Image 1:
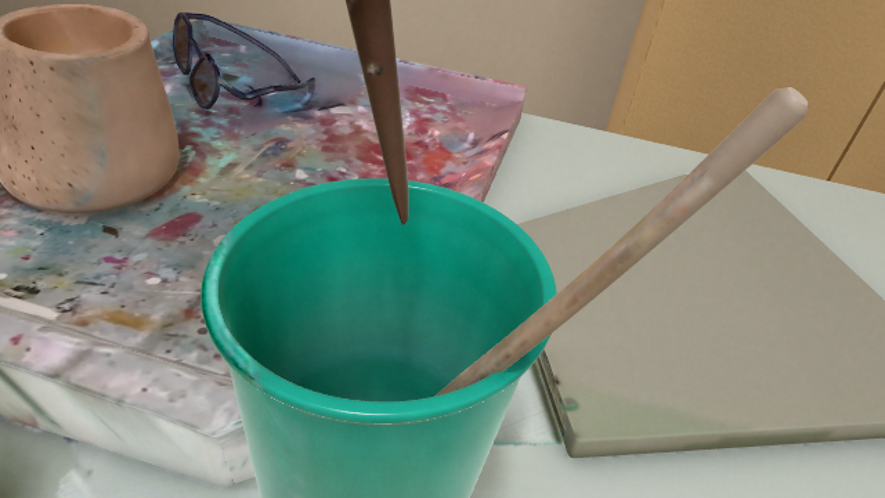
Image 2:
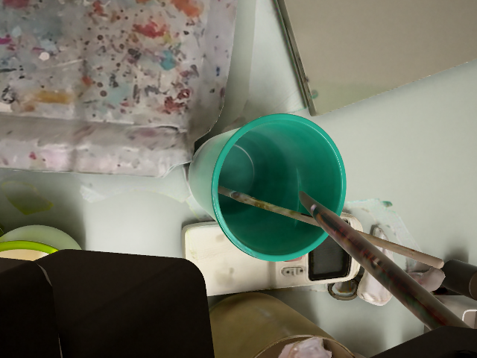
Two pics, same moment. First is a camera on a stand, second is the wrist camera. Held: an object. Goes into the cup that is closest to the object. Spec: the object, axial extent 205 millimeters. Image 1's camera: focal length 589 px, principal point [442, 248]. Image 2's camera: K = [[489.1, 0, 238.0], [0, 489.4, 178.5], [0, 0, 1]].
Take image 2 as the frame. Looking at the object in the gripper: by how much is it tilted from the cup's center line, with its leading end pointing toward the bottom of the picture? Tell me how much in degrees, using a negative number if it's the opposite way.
-7
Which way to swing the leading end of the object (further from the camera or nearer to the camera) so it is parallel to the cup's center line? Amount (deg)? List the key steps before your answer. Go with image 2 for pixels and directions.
Leading end at [299, 195]
50 mm back along its center line: [322, 215]
If it were straight, that would be at [343, 206]
The difference has a component of 16.2 px nearer to the camera
At about 1.95 px/mm, that's 16.2 / 1.95 = 8.3 mm
Its back end leans asin(8.3 / 50) = 10° that way, so its leading end points further from the camera
=> 10° nearer
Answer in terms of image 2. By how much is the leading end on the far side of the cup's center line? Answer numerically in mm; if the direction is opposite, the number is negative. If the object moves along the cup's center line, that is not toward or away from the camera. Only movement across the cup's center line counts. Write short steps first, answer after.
Image 2: leading end at [299, 195], cup at [281, 188]
Image 1: leading end at [404, 217], cup at [385, 268]
Let g be the gap along the axis, d the offset away from image 2's camera, and s the offset downward in image 2
s ≈ 1.2 mm
In image 2 it looks 10.9 mm out along the axis: 0.37 g + 0.93 d - 0.01 s = 10.9
In image 1 it looks 11.7 mm out along the axis: 0.77 g - 0.29 d - 0.56 s = 11.7
Solving: g = 17.8 mm, d = 4.6 mm
=> 4.6
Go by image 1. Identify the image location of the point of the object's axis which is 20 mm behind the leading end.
[391, 140]
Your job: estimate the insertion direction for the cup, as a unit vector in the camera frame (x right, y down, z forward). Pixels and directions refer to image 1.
[-0.11, 0.79, 0.60]
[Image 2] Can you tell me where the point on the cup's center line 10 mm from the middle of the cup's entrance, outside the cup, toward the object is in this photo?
[287, 189]
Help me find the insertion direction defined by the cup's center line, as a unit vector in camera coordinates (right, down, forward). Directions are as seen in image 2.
[-0.28, -0.07, 0.96]
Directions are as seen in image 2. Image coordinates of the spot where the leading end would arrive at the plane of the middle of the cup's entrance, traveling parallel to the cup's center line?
[287, 192]
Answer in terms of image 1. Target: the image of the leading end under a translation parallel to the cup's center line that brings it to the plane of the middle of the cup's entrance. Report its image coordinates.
[399, 277]
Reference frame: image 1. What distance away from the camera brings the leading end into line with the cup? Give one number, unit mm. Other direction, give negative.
3.1
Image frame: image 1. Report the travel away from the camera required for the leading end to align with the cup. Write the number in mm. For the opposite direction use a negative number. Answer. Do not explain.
3.1
